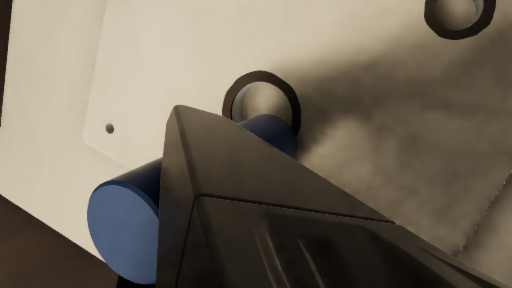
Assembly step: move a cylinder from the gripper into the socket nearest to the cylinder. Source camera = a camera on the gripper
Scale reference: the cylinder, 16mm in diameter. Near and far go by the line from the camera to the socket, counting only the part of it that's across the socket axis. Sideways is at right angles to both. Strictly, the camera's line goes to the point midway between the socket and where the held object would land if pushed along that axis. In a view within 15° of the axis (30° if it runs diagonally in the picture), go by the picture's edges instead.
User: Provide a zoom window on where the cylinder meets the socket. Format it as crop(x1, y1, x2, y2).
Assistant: crop(170, 0, 420, 250)
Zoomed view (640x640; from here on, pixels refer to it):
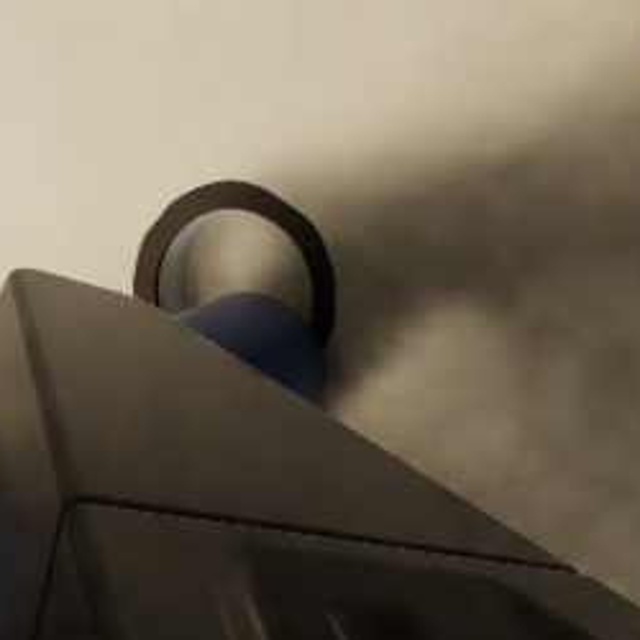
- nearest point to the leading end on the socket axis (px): (225, 297)
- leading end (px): (252, 369)

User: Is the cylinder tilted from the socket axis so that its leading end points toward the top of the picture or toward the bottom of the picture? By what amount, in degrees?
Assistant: 1 degree up
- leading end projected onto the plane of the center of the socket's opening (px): (257, 366)

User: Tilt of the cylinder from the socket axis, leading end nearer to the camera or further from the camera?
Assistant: nearer
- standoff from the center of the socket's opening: 1.5 mm
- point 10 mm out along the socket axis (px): (192, 310)
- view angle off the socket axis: 22 degrees
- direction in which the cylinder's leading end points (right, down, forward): [0.44, -0.26, 0.86]
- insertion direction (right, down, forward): [0.37, -0.21, 0.91]
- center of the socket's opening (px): (231, 295)
